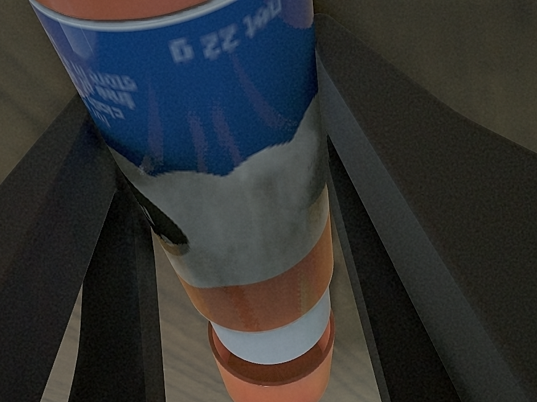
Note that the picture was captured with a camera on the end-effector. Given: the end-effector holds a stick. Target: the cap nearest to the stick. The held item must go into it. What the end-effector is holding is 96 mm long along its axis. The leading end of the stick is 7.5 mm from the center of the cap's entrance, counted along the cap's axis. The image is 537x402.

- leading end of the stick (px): (270, 307)
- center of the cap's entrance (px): (270, 324)
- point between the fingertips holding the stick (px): (212, 84)
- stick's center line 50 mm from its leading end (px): (221, 142)
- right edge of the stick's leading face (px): (329, 298)
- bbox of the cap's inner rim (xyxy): [212, 273, 330, 382]
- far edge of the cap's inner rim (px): (264, 274)
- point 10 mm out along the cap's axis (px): (268, 302)
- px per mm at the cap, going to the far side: 4.2
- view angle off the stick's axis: 27°
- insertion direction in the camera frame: [0.08, 0.57, 0.82]
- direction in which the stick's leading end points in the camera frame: [0.15, 0.54, 0.83]
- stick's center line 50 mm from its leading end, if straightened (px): (250, 133)
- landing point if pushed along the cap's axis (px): (272, 323)
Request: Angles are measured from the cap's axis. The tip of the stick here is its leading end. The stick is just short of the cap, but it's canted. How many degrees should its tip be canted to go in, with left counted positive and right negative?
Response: +4°
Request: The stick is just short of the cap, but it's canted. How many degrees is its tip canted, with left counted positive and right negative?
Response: -4°
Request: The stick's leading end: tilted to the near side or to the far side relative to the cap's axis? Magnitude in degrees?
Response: far side, 1°
